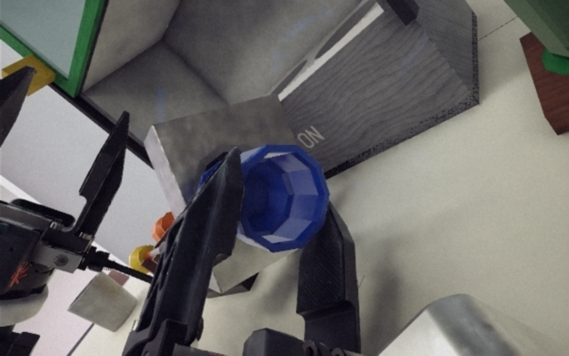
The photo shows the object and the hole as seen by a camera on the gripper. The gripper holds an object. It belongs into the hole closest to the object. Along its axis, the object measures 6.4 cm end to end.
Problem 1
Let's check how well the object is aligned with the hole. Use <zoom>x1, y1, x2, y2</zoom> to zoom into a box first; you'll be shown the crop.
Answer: <zoom>150, 80, 320, 250</zoom>
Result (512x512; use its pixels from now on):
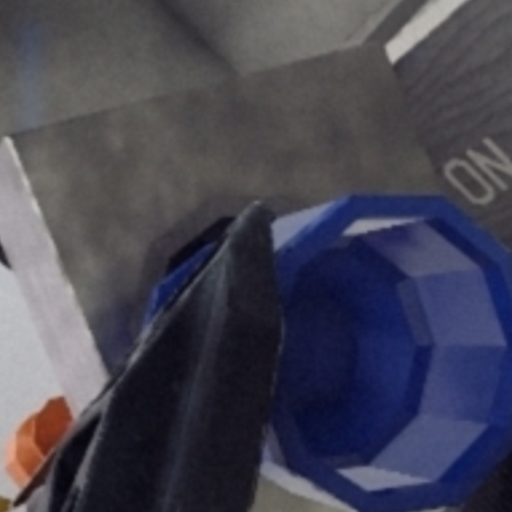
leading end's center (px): [247, 351]
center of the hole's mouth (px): [263, 320]
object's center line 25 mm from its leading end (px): [297, 351]
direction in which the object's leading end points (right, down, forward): [-0.49, 0.05, 0.87]
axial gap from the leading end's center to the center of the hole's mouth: 0.46 cm
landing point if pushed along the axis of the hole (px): [239, 353]
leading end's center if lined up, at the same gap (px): [272, 317]
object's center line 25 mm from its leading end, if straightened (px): [297, 335]
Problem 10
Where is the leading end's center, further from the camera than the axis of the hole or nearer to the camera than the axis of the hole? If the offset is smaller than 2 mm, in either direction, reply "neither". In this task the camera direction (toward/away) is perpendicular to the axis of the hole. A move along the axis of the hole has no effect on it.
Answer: nearer
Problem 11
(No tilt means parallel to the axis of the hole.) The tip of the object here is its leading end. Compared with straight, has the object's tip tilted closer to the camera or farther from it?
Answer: Farther from the camera.
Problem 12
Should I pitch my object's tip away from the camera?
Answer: No.
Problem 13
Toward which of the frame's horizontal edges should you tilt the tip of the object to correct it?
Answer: Toward the bottom edge
